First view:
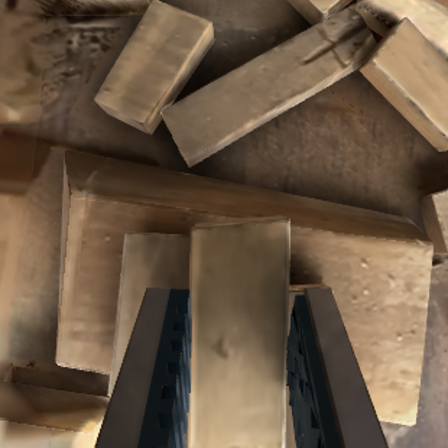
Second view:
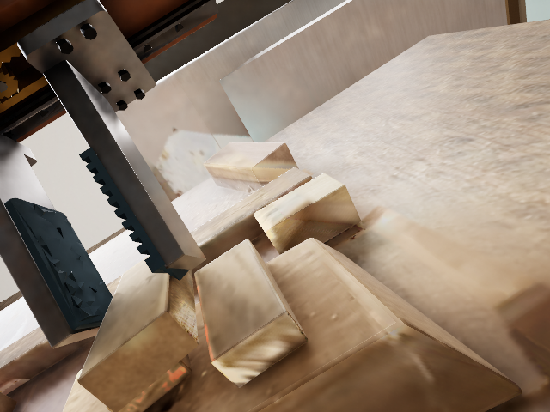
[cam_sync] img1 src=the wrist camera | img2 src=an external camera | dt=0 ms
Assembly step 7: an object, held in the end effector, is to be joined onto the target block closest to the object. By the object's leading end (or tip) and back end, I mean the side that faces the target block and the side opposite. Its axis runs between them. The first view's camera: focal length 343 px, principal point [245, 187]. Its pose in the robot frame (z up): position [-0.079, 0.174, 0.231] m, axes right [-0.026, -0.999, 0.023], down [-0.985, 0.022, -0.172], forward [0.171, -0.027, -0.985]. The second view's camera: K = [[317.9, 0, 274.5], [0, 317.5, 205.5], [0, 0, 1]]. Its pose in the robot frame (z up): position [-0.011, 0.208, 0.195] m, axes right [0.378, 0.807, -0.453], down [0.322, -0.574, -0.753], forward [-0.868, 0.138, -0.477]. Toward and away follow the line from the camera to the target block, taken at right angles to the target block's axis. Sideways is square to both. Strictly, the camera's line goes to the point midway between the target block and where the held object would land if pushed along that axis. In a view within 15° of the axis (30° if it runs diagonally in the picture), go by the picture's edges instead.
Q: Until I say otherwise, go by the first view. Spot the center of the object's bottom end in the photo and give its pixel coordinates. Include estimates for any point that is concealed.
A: [237, 317]

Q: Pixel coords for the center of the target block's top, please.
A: [160, 313]

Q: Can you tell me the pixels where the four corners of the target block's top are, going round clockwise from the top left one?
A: [123, 230], [210, 234], [199, 403], [105, 400]

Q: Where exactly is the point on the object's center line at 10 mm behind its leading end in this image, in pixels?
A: [237, 332]

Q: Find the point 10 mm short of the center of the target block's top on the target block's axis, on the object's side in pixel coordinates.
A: [151, 321]

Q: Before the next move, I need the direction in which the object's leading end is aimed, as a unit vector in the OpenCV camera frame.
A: [-0.04, 0.02, 1.00]

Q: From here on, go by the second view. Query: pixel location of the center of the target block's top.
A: [232, 288]

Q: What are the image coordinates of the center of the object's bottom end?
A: [165, 318]

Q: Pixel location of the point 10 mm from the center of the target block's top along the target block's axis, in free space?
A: [215, 268]

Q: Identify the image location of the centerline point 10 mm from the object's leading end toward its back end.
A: [143, 295]

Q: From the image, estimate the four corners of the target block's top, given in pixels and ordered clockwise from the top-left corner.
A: [193, 272], [247, 236], [288, 311], [209, 366]

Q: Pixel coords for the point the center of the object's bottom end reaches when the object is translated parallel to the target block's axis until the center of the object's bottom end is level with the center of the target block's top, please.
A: [176, 328]

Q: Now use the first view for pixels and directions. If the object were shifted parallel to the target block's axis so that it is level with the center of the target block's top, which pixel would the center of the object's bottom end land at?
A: [237, 313]

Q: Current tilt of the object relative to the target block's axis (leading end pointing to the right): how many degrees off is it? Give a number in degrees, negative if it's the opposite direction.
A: -1

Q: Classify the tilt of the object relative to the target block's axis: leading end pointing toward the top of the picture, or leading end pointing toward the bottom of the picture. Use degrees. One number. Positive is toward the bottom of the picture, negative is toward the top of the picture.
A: -9

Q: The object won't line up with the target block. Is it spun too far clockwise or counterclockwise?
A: It's spun 2° too far counterclockwise.

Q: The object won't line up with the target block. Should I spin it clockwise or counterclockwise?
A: Spin it 2° clockwise.

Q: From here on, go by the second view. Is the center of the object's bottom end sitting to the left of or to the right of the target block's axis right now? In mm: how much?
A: Left, 20.4 mm

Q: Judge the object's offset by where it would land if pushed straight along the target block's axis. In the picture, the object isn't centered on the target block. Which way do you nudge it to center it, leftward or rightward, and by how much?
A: Rightward, 20.4 mm
